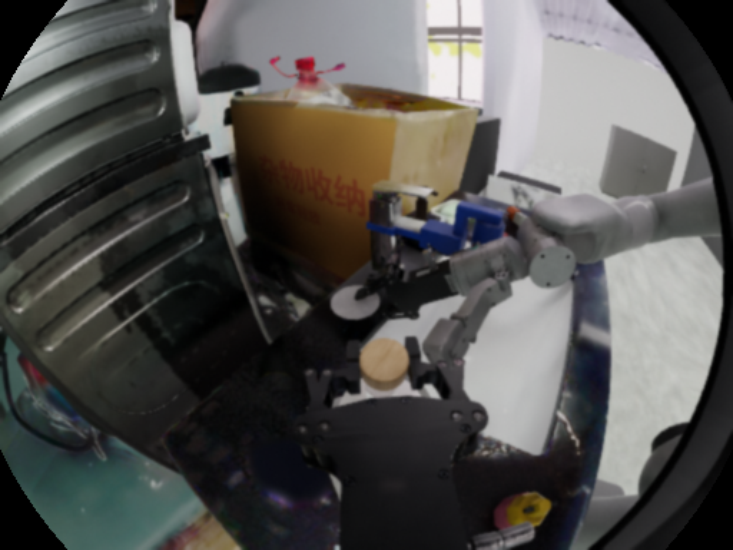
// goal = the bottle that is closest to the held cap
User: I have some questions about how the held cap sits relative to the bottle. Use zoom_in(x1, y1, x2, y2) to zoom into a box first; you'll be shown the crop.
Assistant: zoom_in(320, 300, 470, 450)
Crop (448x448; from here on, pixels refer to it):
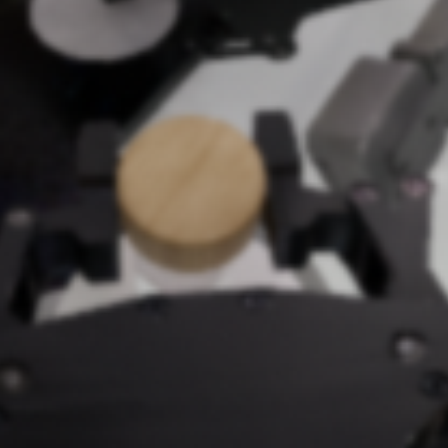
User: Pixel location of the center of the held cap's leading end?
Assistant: [190, 209]
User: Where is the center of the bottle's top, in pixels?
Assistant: [183, 253]
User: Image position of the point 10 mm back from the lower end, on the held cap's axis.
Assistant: [190, 190]
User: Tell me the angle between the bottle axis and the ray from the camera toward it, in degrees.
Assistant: 30
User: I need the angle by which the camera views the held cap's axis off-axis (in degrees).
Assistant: 24
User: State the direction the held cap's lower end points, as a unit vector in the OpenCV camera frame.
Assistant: [0.05, 0.69, 0.73]
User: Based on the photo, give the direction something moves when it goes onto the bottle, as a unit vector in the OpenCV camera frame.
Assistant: [0.05, 0.79, 0.61]
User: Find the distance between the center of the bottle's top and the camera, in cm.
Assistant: 20.6 cm
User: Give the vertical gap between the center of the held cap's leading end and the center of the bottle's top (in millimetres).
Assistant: 24.8
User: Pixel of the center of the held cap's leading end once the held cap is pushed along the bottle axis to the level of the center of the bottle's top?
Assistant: [190, 264]
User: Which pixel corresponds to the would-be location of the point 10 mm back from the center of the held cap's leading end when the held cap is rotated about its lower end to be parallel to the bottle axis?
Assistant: [190, 183]
